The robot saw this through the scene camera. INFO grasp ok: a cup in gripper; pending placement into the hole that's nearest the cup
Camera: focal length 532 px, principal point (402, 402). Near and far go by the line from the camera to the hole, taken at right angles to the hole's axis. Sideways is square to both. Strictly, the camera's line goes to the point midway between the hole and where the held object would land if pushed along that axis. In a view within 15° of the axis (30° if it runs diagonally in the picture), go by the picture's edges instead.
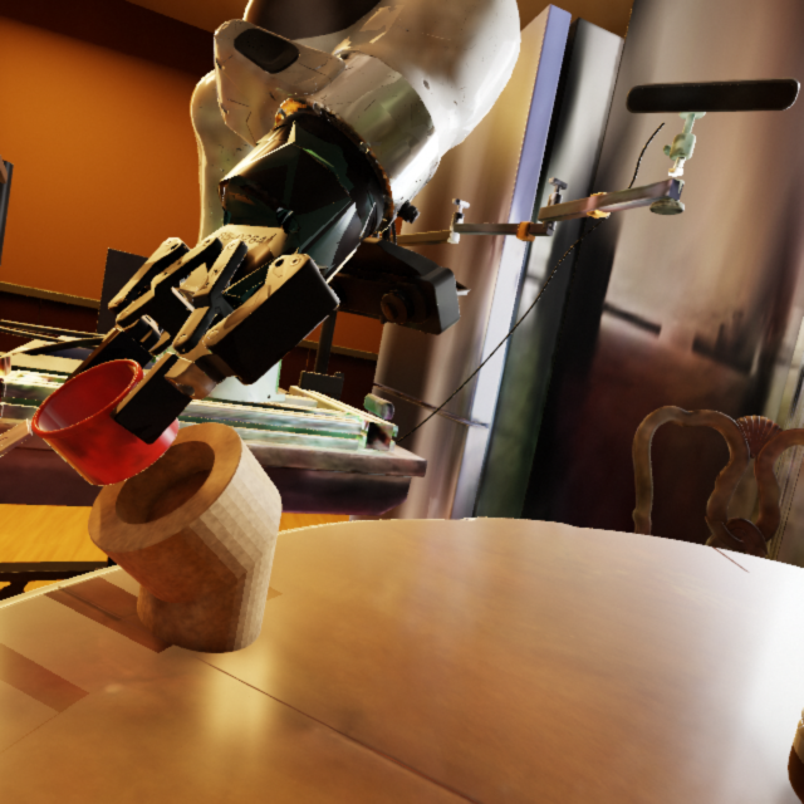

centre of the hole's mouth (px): (165, 479)
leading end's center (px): (132, 447)
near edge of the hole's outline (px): (185, 502)
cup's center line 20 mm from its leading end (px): (107, 418)
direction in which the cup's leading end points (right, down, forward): [0.29, 0.73, 0.62]
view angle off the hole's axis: 58°
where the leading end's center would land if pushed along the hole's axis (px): (145, 461)
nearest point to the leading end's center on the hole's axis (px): (152, 464)
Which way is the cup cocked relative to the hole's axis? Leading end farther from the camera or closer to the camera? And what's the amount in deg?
1° farther
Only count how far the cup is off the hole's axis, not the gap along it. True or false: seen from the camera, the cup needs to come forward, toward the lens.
True
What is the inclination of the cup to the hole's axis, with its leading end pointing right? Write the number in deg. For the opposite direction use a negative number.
-1
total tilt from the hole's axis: 1°
